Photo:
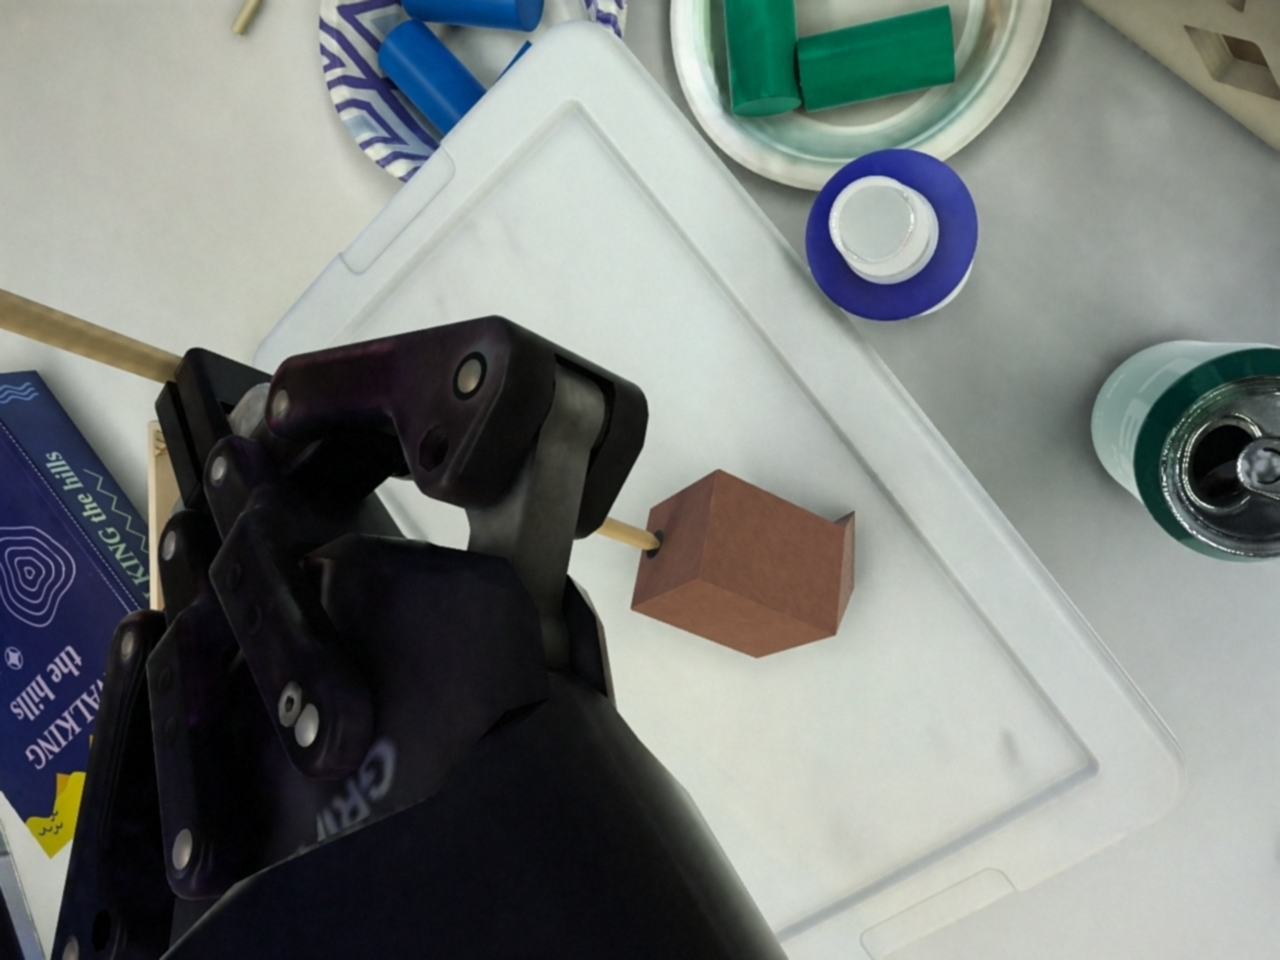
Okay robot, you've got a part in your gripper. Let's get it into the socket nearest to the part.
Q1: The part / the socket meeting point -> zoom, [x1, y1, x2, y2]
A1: [570, 470, 700, 600]
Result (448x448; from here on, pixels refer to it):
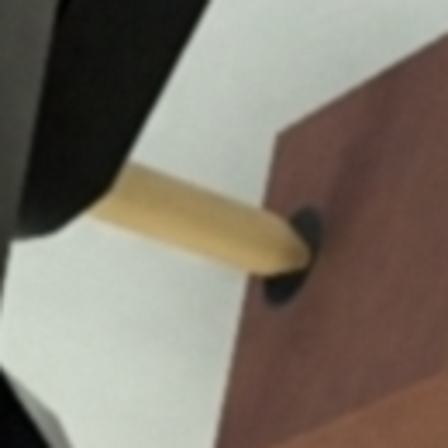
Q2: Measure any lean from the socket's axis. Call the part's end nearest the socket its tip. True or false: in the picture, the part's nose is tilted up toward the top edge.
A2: True
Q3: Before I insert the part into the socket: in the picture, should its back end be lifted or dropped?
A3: Lifted
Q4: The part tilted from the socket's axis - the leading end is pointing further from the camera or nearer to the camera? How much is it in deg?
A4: further, 21°
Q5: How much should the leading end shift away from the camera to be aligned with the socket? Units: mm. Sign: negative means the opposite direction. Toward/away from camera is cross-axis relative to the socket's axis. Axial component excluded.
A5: 5
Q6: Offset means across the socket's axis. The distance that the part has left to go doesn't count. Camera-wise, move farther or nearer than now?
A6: Farther
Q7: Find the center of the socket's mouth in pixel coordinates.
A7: (291, 257)
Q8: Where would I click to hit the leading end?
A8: (302, 257)
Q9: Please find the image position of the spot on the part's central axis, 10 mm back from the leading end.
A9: (226, 230)
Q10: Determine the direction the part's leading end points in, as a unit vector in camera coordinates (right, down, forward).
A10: [0.67, 0.28, 0.69]
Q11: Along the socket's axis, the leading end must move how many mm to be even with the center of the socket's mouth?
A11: 1 mm
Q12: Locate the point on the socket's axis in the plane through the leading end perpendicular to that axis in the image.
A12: (279, 252)
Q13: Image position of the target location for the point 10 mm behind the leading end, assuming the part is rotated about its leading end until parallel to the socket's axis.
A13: (206, 217)
